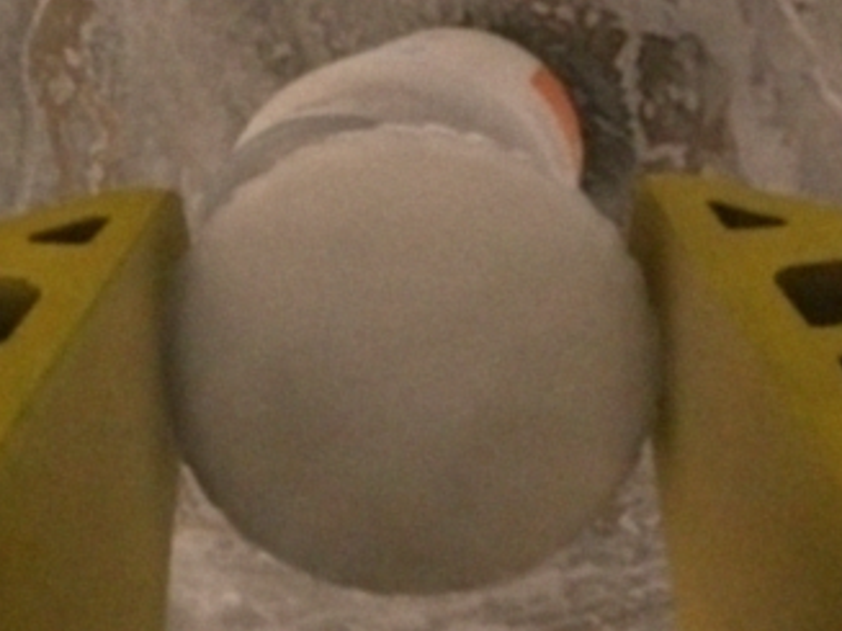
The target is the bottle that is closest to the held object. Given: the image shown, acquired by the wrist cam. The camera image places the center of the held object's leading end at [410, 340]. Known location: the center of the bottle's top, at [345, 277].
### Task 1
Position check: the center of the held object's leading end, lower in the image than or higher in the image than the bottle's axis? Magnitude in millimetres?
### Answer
Lower, 2.1 mm
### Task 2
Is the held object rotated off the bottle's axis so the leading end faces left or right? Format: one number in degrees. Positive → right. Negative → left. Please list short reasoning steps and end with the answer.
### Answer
Leading end at [410, 340]
10 mm back along its center line: [410, 363]
If it were straight, that would be at [388, 378]
The difference has a component of 21.3 px right
At about 11.72 px/mm, that's 21.3 / 11.72 = 1.8 mm
Its tail end leans asin(1.8 / 10) = 10° that way, so its leading end points left
Answer: -10
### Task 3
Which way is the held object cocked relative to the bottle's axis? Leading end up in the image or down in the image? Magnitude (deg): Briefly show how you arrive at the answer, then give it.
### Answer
Leading end at [410, 340]
10 mm back along its center line: [410, 363]
If it were straight, that would be at [388, 378]
The difference has a component of 15.8 px up in the image
At about 10.58 px/mm, that's 15.8 / 10.58 = 1.5 mm
Its tail end leans asin(1.5 / 10) = 9° that way, so its leading end points down in the image
Answer: Down, 9°
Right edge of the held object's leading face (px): [632, 339]
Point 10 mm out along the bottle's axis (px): [319, 305]
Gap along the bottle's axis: 12.1 mm
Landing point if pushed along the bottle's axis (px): [432, 301]
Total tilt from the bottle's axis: 14°
